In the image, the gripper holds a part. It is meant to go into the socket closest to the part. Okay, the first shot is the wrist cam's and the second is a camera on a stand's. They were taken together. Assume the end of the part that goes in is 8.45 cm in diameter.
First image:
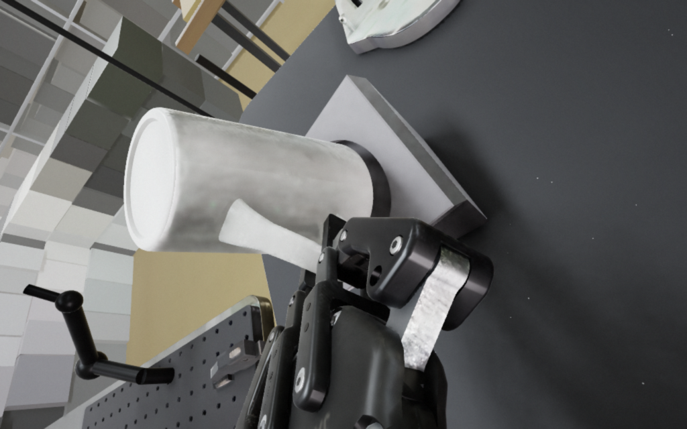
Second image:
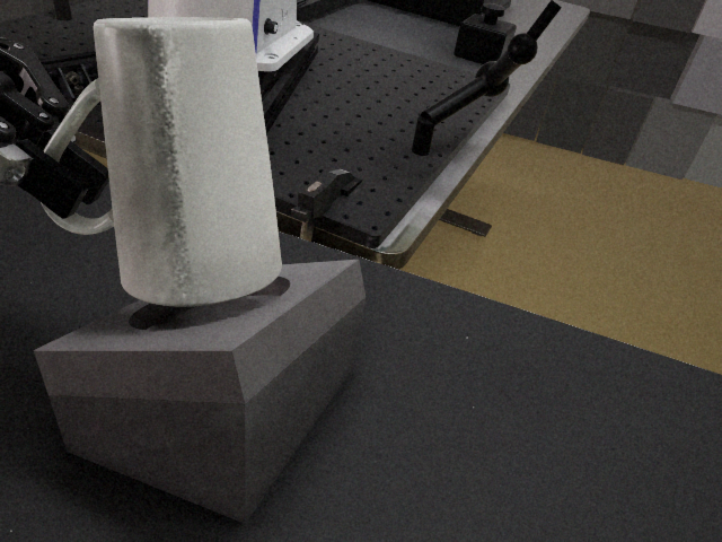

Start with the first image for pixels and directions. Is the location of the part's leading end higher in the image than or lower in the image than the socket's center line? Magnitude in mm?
Higher, 0.1 mm
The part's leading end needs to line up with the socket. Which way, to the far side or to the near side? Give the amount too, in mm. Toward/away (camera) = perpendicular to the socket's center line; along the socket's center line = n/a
Far side, 0.3 mm
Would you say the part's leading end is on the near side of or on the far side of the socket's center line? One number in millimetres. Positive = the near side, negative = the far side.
0.3
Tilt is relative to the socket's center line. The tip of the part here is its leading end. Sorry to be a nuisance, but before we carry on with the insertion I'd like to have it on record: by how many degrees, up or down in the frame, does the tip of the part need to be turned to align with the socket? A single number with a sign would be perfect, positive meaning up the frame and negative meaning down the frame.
+14°
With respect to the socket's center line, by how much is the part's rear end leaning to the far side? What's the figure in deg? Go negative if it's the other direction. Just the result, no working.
1
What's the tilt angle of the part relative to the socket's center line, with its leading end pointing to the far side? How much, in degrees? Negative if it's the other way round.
-1
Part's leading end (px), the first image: [329, 199]
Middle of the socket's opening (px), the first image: [342, 196]
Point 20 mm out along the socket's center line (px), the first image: [326, 200]
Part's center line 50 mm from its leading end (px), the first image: [275, 193]
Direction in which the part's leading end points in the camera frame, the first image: [0.67, 0.05, 0.74]
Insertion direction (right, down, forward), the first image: [0.61, -0.20, 0.76]
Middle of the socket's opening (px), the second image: [211, 299]
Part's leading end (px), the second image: [203, 271]
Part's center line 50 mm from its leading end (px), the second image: [193, 182]
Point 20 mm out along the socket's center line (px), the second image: [202, 265]
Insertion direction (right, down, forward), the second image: [0.17, 0.95, 0.25]
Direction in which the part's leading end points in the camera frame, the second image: [0.00, 0.91, 0.42]
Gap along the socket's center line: 16.5 mm
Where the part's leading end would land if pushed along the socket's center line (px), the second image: [211, 300]
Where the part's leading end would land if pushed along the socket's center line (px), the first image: [342, 196]
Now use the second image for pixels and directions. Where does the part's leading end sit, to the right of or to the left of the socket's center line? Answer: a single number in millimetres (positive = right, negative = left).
-0.3
